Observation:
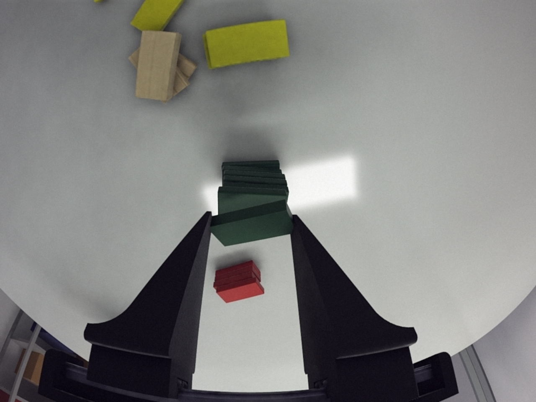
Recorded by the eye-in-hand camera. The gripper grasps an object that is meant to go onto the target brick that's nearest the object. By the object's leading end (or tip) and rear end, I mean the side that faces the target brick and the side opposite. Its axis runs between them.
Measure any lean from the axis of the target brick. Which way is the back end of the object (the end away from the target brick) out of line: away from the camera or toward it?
Away from the camera
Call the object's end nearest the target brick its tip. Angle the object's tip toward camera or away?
away
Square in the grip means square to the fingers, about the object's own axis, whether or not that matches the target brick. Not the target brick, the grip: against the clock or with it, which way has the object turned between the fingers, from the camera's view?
against
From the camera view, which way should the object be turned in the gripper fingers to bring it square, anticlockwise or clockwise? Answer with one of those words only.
clockwise
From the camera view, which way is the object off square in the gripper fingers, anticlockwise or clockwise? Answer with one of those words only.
anticlockwise
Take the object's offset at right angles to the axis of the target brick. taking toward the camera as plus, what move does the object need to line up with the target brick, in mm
-9.2 mm
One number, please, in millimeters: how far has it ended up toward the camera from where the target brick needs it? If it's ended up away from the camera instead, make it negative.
+9.2 mm
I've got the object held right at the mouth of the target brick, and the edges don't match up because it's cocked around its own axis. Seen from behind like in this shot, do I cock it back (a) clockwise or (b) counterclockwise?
a
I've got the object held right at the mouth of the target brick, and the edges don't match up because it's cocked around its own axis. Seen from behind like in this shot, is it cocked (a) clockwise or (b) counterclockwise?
b
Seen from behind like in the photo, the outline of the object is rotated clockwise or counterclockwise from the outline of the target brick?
counterclockwise
